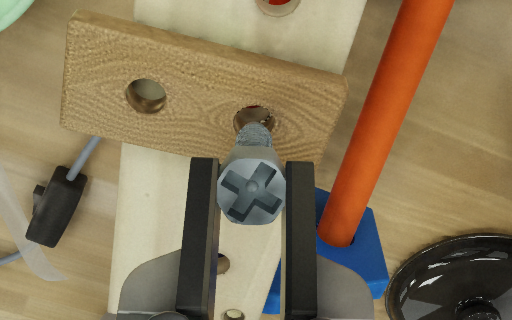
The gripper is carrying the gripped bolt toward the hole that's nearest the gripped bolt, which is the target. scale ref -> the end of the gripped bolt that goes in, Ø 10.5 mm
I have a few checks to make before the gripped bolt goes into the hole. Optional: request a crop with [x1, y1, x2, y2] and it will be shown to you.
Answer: [170, 40, 380, 250]
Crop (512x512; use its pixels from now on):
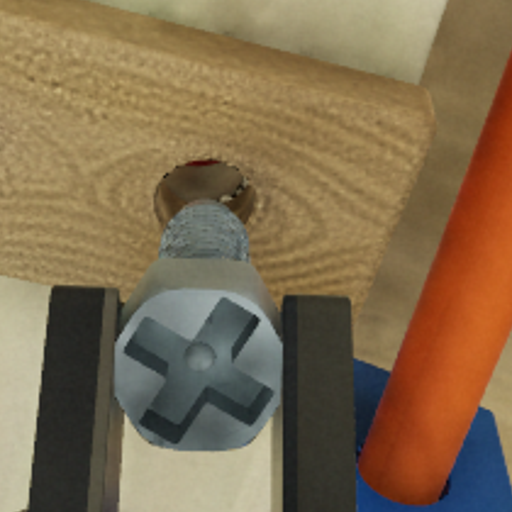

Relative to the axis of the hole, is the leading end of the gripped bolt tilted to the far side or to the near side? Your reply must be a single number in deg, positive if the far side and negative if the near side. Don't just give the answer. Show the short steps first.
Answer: If it were straight, the gripped bolt would be seen about 34° from end-on
It's seen about 15° from end-on
Its rear end leans 34 - 15 = 19° to the near side, so its leading end points to the far side
=> 19

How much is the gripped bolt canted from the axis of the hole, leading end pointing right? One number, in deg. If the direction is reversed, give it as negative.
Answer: 0

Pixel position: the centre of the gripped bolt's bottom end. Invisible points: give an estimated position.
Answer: [205, 228]

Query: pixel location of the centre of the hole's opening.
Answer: [205, 203]

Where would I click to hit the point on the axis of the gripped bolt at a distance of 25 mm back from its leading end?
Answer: [203, 286]

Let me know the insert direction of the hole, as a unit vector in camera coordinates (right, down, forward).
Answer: [0.01, -0.59, 0.81]

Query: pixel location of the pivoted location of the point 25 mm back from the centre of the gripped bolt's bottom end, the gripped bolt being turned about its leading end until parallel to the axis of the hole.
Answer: [203, 346]

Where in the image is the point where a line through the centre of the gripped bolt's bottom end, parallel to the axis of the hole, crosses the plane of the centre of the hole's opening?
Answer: [206, 201]
